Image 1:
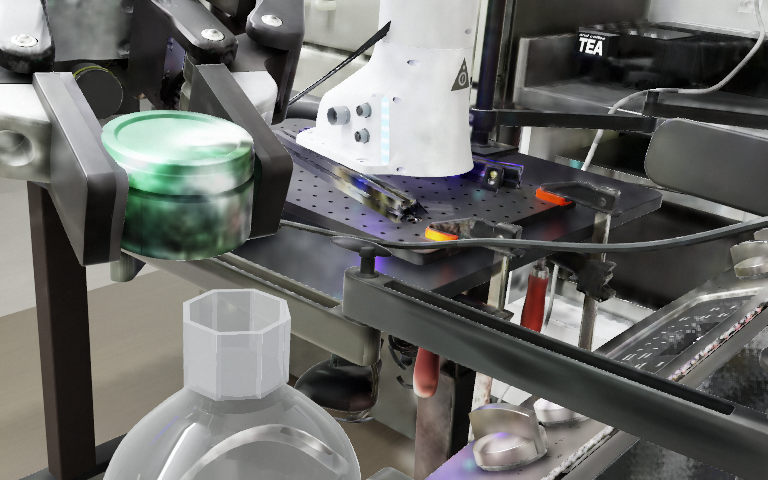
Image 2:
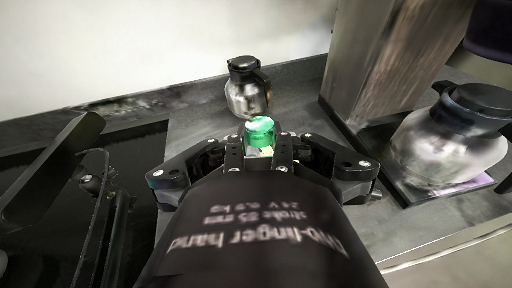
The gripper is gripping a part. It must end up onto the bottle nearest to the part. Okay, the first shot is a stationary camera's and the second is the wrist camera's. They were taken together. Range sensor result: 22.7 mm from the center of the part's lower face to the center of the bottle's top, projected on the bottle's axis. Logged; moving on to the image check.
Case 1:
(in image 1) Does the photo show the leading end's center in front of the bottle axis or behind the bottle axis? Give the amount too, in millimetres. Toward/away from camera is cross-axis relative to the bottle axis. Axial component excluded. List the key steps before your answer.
Image 1: leading end at [176, 225], bottle at [236, 310]
Image 2: leading end at [260, 138], bottle at [249, 153]
Let g be the gap along the axis, d the offset away from image 1's camera, and s the offset to the right in image 1
s ≈ -12.7 mm
In image 1 it looks 17.6 mm out along the axis: 0.9 g + 0.43 d + 0.02 s = 17.6
In image 2 it looks 13.5 mm out along the axis: 0.64 g - 0.65 d + 0.4 s = 13.5
Solving: g = 22.8 mm, d = -6.2 mm
So: in front, 6.2 mm
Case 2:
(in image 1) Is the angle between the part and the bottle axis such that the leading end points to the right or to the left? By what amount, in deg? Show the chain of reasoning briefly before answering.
Leading end at [176, 225]
10 mm back along its center line: [177, 181]
If it were straight, that would be at [175, 179]
The difference has a component of 2.6 px to the right
At about 5.07 px/mm, that's 2.6 / 5.07 = 0.5 mm
Its tail end leans asin(0.5 / 10) = 3° that way, so its leading end points to the left
So: left, 3 deg
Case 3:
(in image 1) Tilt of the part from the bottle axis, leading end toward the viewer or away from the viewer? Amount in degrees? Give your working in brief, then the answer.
Leading end at [176, 225]
10 mm back along its center line: [177, 181]
If it were straight, that would be at [175, 179]
The difference has a component of 1.8 px toward the viewer
At about 1.47 px/mm, that's 1.8 / 1.47 = 1.2 mm
Its tail end leans asin(1.2 / 10) = 7° that way, so its leading end points away from the viewer
So: away, 7 deg
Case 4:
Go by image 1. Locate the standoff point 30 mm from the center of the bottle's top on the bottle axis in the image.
[237, 183]
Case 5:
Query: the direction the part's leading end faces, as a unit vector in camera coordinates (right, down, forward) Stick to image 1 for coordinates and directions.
[-0.14, 0.88, 0.45]
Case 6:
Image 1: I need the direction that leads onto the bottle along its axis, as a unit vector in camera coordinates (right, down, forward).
[-0.07, 0.93, 0.35]
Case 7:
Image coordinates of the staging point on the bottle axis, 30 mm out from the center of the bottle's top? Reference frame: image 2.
[246, 135]
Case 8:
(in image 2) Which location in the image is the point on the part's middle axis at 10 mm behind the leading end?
[259, 131]
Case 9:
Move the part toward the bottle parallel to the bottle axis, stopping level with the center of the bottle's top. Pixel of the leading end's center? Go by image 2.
[261, 152]
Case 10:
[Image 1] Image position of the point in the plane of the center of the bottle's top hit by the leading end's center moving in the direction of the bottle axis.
[177, 323]
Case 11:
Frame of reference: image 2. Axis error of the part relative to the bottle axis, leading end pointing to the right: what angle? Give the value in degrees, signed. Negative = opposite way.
-1
